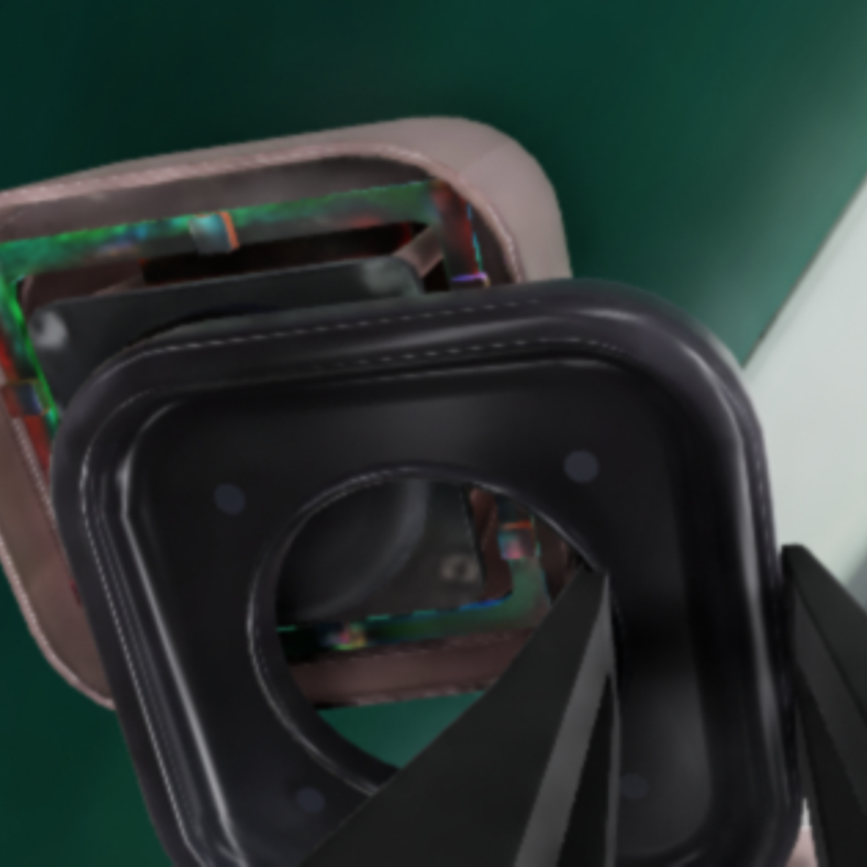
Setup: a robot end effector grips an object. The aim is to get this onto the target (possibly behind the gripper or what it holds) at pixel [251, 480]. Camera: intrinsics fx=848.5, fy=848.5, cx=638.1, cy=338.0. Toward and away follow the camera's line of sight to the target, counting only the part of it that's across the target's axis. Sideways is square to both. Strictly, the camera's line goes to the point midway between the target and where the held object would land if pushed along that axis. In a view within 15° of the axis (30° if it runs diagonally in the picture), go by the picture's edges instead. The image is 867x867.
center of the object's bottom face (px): (447,625)
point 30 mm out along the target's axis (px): (120,619)
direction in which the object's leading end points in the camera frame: [0.09, -0.24, 0.97]
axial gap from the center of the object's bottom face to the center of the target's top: 6.4 mm
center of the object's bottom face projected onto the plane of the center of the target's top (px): (457,597)
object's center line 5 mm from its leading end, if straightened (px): (438,650)
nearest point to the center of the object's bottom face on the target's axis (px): (229,503)
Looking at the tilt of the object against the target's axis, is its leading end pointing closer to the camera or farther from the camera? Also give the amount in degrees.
0°
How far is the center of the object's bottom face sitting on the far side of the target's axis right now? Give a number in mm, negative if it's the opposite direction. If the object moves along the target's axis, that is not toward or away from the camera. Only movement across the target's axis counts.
1.2
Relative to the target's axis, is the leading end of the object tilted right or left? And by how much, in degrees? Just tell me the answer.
6° right
